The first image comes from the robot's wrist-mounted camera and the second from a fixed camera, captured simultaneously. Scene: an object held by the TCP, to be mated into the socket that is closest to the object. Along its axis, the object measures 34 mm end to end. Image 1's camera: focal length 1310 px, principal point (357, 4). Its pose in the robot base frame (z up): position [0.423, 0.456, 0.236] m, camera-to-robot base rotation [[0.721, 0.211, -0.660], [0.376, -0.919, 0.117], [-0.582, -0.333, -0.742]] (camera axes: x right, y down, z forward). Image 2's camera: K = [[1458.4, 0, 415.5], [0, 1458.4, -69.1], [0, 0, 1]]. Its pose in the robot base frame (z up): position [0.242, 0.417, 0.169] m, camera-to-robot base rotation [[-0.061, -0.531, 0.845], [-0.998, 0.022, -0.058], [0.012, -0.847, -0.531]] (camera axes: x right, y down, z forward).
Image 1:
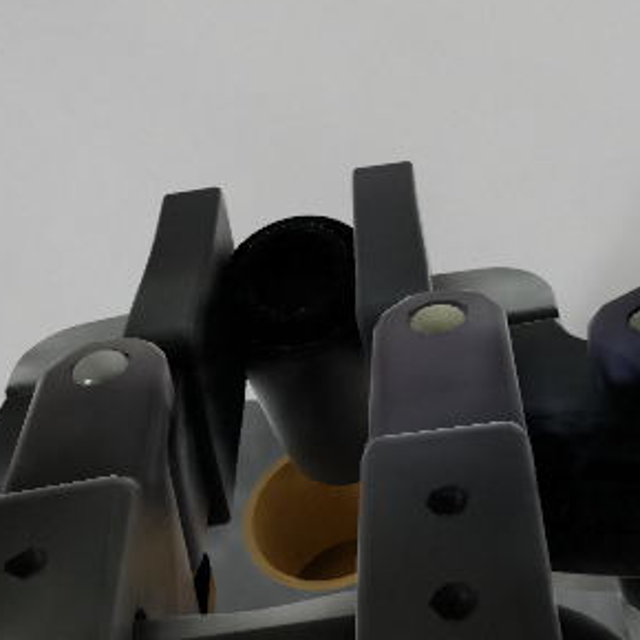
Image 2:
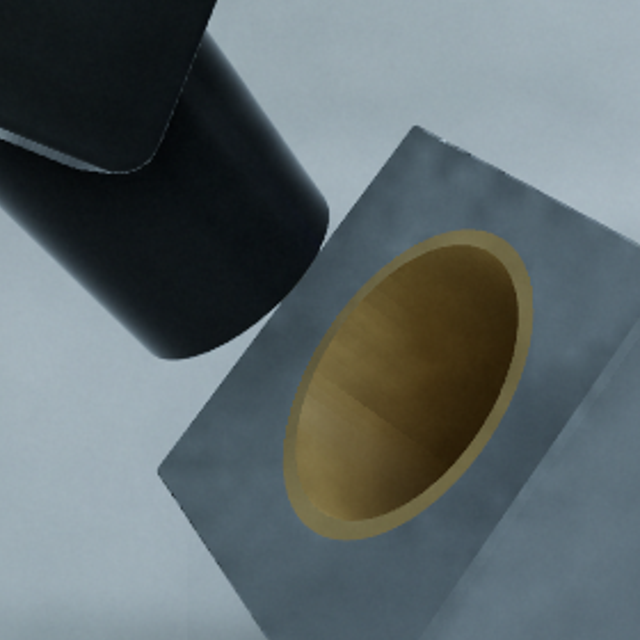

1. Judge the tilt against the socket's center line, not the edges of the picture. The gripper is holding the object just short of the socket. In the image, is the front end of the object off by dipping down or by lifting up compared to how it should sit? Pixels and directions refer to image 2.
down
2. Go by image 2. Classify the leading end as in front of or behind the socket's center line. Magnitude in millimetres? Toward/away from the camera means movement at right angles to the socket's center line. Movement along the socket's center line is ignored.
4 mm behind
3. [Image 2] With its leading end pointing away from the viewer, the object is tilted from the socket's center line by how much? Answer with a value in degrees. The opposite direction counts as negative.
-2
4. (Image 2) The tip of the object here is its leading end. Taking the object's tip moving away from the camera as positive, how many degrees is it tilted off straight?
-2°
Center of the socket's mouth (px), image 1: (330, 508)
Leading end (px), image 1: (344, 427)
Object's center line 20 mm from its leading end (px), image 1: (315, 338)
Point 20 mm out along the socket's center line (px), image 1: (301, 403)
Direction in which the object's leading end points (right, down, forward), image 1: [0.17, 0.75, 0.64]
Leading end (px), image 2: (239, 274)
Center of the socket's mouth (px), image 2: (403, 375)
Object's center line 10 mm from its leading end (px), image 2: (157, 178)
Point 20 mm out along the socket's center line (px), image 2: (213, 235)
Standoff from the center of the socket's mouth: 14 mm
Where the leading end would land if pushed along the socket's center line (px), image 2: (367, 367)
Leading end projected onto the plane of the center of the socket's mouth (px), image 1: (363, 500)
